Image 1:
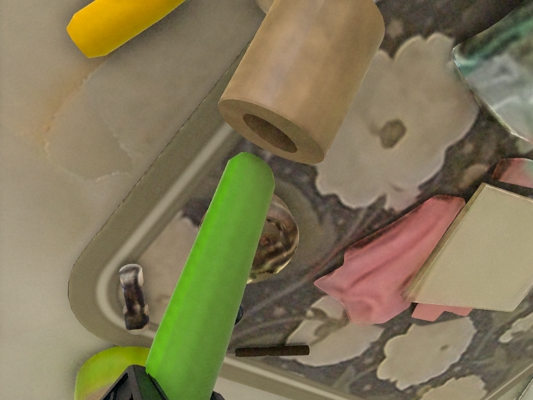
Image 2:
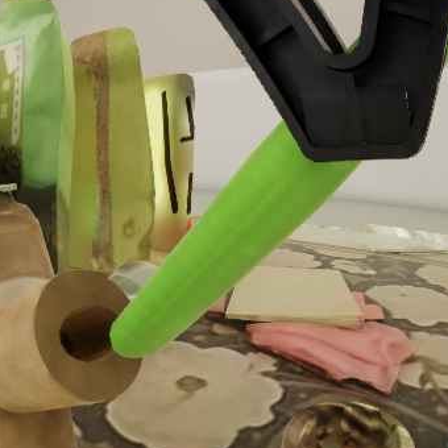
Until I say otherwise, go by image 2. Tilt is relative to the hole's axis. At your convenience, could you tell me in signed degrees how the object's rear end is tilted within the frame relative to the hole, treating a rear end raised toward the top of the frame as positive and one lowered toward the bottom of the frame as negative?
+18.0°

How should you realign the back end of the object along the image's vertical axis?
Tilt it down

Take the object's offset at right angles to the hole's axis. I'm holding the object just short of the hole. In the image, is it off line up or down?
down

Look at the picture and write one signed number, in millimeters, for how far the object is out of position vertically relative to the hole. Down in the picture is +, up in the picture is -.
+4 mm

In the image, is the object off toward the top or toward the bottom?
Bottom

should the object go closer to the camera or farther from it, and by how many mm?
closer to the camera, 4 mm

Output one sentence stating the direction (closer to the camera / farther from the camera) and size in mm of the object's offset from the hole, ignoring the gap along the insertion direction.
The object is 4 mm farther from the camera.

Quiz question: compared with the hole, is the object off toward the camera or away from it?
Away from it

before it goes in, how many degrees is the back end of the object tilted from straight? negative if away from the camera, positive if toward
+4.8°
